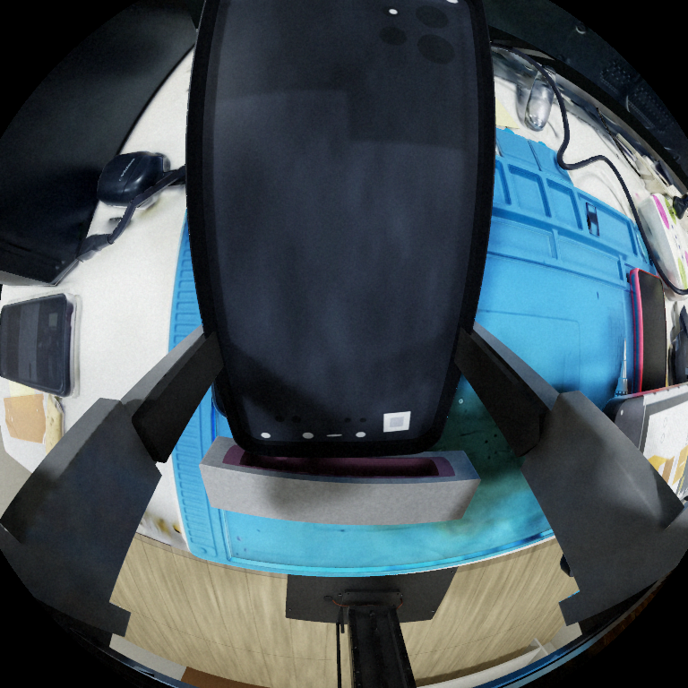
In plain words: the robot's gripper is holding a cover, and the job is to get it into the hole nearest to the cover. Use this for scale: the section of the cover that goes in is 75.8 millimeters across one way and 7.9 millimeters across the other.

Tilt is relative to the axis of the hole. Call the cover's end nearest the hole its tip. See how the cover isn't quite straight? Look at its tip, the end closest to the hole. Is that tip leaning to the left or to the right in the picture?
Right
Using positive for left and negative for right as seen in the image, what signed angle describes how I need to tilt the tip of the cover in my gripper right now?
2.9°
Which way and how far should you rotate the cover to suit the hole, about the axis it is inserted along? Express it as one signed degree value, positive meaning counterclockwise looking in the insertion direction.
-2.0°
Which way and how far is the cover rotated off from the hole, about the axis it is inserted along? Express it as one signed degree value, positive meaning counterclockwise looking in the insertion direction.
+2.0°
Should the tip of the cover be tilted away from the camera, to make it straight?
No
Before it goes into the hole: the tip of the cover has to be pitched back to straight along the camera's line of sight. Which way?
Toward the lens
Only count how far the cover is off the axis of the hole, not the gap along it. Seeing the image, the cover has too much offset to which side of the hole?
The left
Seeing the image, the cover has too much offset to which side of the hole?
The left
